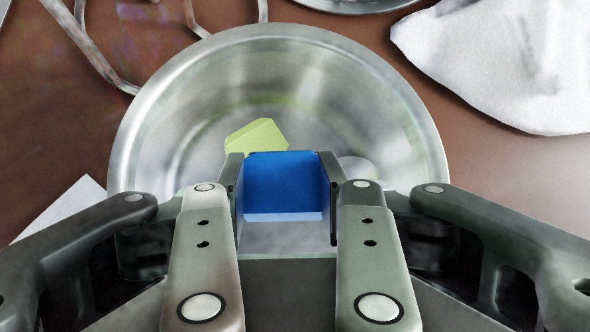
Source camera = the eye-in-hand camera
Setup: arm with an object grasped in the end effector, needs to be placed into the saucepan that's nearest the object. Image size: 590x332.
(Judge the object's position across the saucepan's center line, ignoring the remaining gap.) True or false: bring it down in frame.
False
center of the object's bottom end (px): (283, 196)

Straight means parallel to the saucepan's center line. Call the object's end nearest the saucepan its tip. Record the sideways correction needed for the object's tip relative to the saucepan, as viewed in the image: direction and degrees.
Left, 6°

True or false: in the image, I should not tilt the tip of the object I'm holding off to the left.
False
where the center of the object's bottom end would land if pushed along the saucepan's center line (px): (282, 197)
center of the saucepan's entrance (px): (283, 178)
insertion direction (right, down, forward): [-0.07, 0.24, 0.97]

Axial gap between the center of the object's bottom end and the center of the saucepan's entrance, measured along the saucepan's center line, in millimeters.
Can't tell exactly from nearly end-on: roughly 0 to 5 mm. A look from the side would help.
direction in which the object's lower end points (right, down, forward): [0.03, 0.28, 0.96]
